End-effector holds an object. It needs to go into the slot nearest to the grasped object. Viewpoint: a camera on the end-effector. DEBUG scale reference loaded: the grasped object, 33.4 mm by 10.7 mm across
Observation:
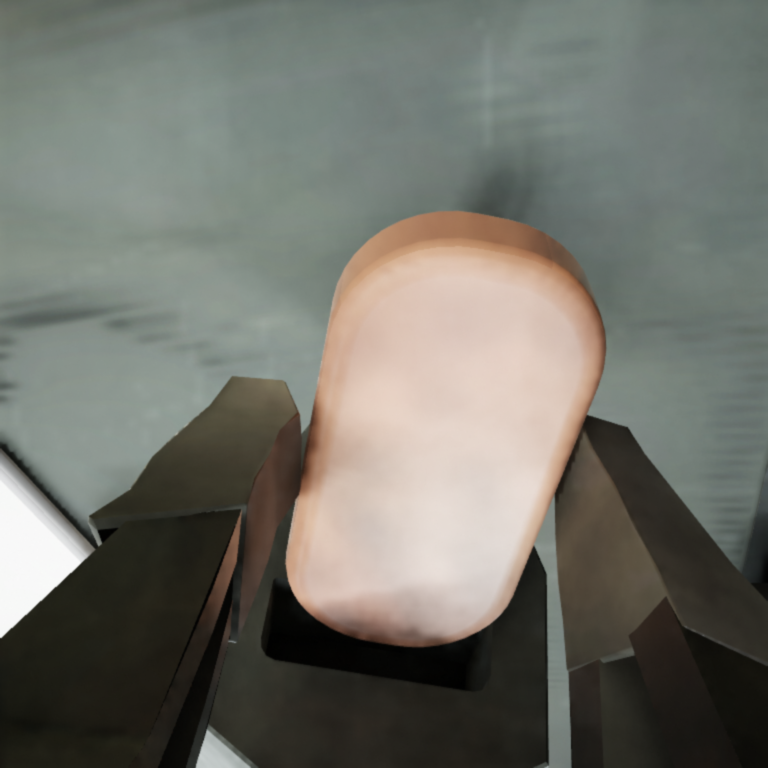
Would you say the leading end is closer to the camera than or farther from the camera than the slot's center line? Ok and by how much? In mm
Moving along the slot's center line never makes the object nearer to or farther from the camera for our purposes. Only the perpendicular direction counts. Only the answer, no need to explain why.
0 mm
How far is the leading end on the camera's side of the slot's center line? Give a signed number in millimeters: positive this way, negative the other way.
0
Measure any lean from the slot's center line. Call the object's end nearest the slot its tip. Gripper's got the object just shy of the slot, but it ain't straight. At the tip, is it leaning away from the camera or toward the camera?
Toward
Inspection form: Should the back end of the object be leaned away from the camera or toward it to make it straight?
The back end should be leaned 16° toward the camera.
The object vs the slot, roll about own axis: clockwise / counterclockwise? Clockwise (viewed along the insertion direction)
counterclockwise
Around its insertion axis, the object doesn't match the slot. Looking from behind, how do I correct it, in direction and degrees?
Clockwise by 2°
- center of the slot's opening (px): [379, 634]
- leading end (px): [382, 622]
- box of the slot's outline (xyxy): [256, 576, 493, 694]
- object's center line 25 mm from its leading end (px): [416, 504]
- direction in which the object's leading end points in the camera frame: [-0.19, 0.81, 0.56]
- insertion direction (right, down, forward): [-0.13, 0.63, 0.76]
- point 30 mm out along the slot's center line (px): [407, 540]
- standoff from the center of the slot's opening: 4 mm
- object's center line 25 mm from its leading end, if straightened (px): [406, 543]
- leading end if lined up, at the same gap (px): [381, 624]
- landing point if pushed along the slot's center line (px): [380, 631]
